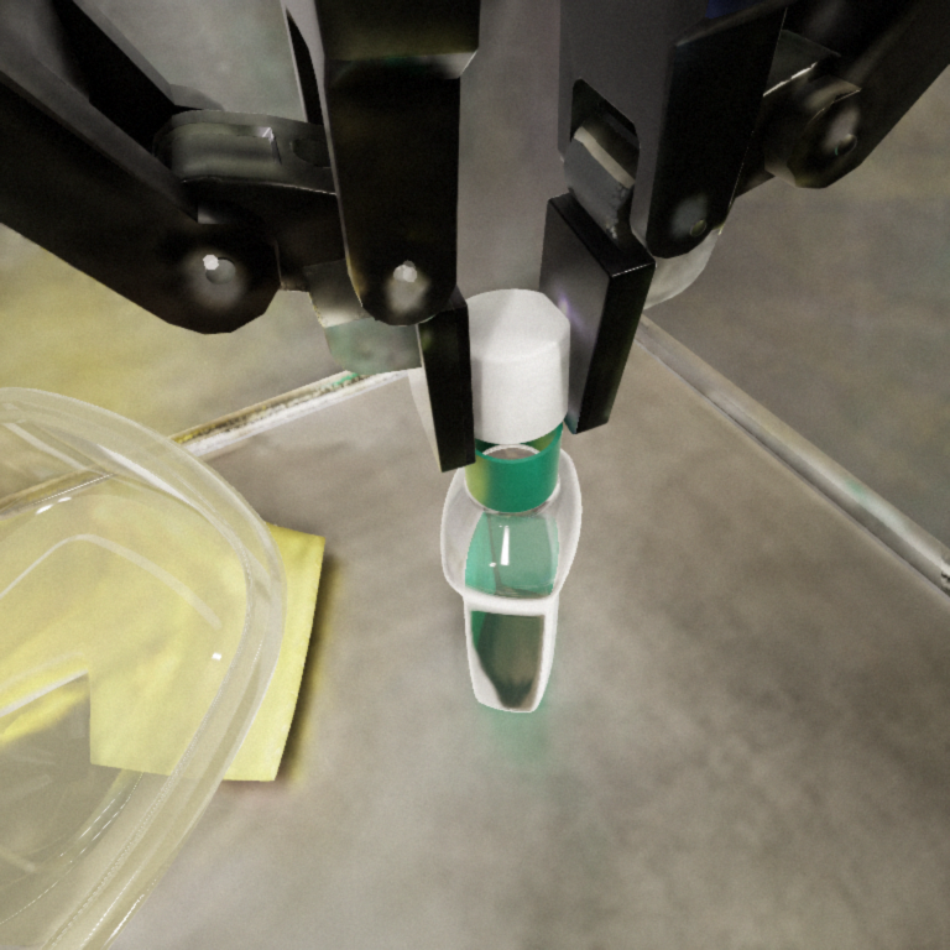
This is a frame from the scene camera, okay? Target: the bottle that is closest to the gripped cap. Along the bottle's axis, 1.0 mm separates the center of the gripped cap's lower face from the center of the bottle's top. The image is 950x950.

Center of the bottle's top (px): (510, 423)
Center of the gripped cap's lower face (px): (510, 404)
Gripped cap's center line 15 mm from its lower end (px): (505, 338)
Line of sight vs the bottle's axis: 44 deg
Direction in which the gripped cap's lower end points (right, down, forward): [0.11, 0.67, 0.73]
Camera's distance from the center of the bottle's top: 10.0 cm
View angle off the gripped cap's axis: 50 deg
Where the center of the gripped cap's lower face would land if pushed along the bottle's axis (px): (510, 408)
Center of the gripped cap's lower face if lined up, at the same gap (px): (510, 419)
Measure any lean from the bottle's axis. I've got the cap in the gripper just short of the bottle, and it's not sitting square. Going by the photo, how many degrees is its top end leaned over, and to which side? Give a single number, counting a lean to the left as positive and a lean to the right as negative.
3°
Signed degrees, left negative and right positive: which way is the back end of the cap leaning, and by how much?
-3°
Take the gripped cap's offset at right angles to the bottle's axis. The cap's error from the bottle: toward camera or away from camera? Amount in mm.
Away from camera, 4.2 mm.
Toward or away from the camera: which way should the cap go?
Toward the camera
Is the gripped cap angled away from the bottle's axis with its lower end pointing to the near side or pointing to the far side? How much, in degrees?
Near side, 4 deg
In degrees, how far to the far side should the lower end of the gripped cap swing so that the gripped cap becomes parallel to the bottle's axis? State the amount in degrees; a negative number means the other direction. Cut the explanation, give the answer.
4
